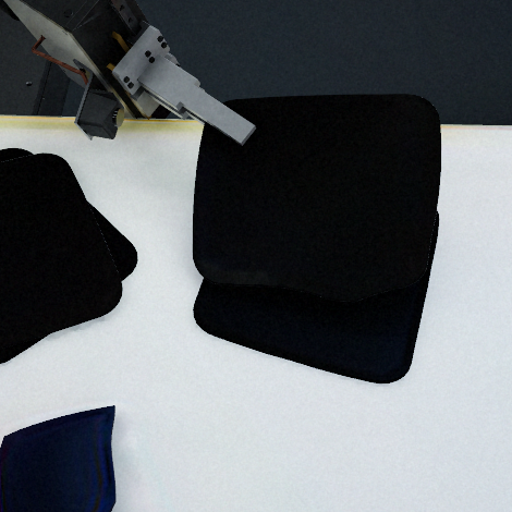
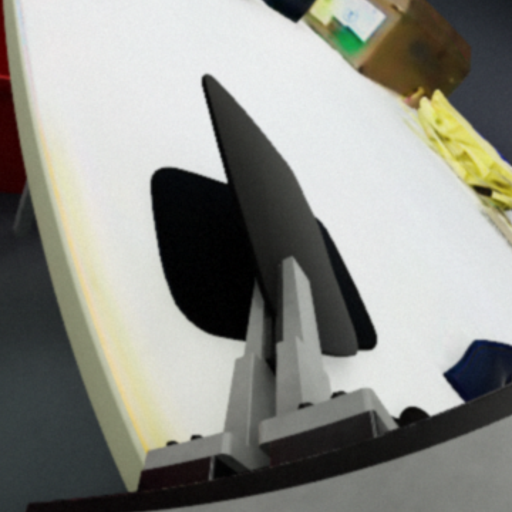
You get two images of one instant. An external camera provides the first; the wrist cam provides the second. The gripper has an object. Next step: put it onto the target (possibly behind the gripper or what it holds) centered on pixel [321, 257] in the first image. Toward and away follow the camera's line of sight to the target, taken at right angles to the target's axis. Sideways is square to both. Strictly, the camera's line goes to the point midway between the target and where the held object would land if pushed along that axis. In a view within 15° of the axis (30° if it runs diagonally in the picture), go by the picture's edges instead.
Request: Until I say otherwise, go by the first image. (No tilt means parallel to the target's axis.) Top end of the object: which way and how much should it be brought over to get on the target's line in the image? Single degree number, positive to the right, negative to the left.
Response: 9.6°

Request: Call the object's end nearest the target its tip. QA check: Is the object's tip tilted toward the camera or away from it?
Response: The tip is tilted 24.0° away from the camera.

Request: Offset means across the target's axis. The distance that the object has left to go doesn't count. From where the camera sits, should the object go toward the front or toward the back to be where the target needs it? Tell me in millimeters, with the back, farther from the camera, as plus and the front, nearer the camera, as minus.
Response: -18.0 mm

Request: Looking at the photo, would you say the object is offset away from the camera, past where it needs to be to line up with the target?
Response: Yes
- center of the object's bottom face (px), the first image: x=311, y=192
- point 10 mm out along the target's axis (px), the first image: x=322, y=246
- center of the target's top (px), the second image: x=269, y=256
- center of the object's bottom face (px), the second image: x=287, y=224
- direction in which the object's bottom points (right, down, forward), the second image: [-0.86, 0.42, 0.29]
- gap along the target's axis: 33.0 mm
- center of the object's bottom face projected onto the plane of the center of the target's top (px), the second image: x=250, y=267
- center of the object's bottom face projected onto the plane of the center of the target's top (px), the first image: x=307, y=230
